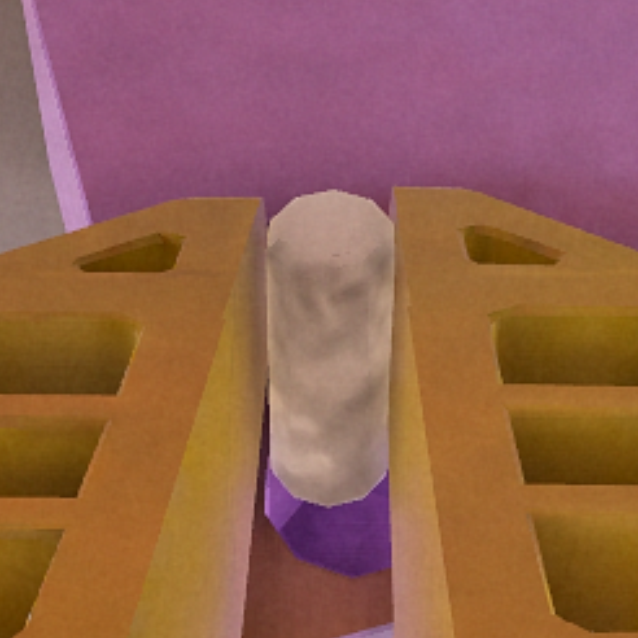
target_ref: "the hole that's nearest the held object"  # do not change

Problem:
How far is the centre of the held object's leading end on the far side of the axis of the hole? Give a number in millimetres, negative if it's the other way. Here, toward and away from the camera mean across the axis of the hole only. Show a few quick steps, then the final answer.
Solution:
Leading end at (330, 467), hole at (356, 487)
Gap along the axis ≈ 2.2 mm
Pushed straight in, it lands at (330, 481)
Its miss has a component of 5.4 px away from the camera
Scale that way ≈ 13.78 px/mm
Offset = 5.4 / 13.78 = 0.4 mm
=> 0.4

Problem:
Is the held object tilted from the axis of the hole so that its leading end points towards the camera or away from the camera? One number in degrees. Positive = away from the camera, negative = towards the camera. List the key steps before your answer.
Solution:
Leading end at (330, 467)
20 mm back along its center line: (331, 260)
If it were straight, that would be at (333, 321)
The difference has a component of 64.2 px away from the camera
At about 14.69 px/mm, that's 64.2 / 14.69 = 4.4 mm
Its tail end leans asin(4.4 / 20) = 13° that way, so its leading end points towards the camera
=> -13

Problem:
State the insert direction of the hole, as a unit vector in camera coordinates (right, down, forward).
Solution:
[-0.10, 0.55, 0.83]

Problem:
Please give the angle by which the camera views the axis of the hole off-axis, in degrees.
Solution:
25
